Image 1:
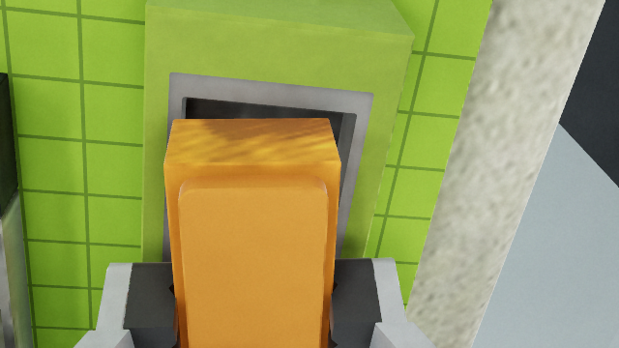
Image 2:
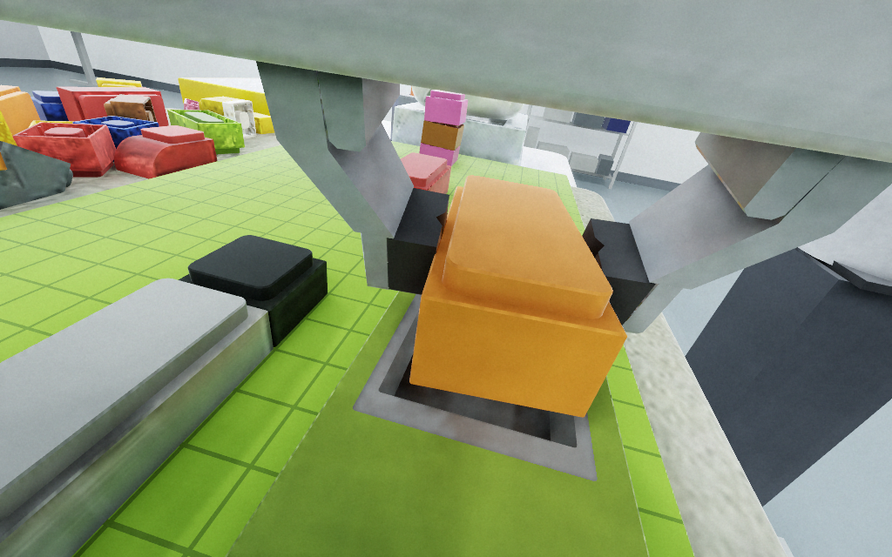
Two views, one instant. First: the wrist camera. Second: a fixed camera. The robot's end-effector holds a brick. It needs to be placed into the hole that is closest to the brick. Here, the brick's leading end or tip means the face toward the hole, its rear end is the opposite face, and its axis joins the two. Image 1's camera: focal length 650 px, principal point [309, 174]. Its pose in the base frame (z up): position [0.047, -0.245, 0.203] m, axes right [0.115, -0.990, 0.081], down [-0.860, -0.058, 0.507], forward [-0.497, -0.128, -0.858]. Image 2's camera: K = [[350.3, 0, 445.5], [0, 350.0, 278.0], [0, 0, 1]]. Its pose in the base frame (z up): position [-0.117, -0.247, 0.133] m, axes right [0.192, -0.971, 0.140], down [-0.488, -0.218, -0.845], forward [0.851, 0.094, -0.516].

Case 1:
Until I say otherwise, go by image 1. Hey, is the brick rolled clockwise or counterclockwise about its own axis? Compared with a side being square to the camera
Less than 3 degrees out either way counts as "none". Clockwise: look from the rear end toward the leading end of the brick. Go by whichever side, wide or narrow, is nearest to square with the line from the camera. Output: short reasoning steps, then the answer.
Across its leading end, its midline runs from [182, 247] to [322, 243]
Square to the camera, that would run from [182, 248] to [322, 242]
So it's rolled about 1° clockwise
Answer: none

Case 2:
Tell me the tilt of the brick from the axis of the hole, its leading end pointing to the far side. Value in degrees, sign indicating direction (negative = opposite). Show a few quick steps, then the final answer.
If it were straight, the brick would be seen about 37° from end-on
It's seen about 36° from end-on
Its rear end leans 37 - 36 = 1° to the near side, so its leading end points to the far side
Answer: +1

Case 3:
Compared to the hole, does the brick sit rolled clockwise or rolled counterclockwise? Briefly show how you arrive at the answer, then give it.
Across its leading end, its midline runs from [182, 247] to [322, 243]
Matched to the hole, that would run from [182, 241] to [321, 249]
So it's rolled about 6° counterclockwise
Answer: counterclockwise
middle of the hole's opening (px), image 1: [254, 239]
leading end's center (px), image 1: [253, 245]
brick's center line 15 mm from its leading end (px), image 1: [254, 287]
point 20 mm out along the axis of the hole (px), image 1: [255, 297]
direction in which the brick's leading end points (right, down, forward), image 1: [-0.09, -0.49, 0.86]
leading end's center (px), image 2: [494, 302]
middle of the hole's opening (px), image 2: [493, 310]
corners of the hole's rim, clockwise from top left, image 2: [453, 243], [557, 267], [577, 448], [377, 391]
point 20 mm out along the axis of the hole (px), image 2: [512, 241]
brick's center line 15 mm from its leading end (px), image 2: [508, 250]
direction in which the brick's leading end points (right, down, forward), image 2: [-0.15, 0.85, 0.50]
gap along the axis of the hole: 2.5 mm
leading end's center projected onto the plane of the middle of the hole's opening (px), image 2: [492, 310]
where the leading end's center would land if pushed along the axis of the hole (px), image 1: [253, 239]

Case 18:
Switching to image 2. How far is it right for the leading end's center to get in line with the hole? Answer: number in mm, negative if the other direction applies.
+0.4

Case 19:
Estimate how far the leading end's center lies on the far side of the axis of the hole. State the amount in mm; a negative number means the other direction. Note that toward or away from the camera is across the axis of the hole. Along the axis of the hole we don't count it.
+0.1
